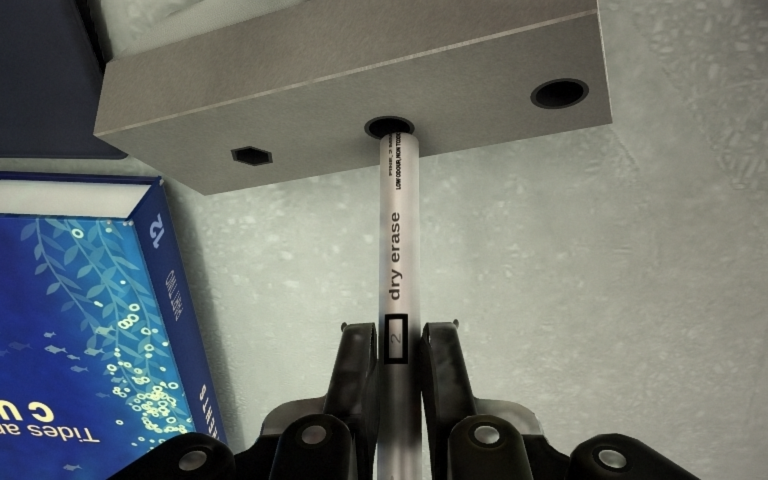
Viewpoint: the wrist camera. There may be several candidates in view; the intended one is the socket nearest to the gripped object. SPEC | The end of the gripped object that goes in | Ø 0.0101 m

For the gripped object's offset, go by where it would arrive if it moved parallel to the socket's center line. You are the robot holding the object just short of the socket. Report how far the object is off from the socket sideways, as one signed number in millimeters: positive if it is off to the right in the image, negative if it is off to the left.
+3 mm
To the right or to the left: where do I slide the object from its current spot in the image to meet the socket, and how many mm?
To the left, 3 mm
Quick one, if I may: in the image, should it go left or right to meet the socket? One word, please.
left
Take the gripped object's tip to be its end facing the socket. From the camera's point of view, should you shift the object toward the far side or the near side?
The near side
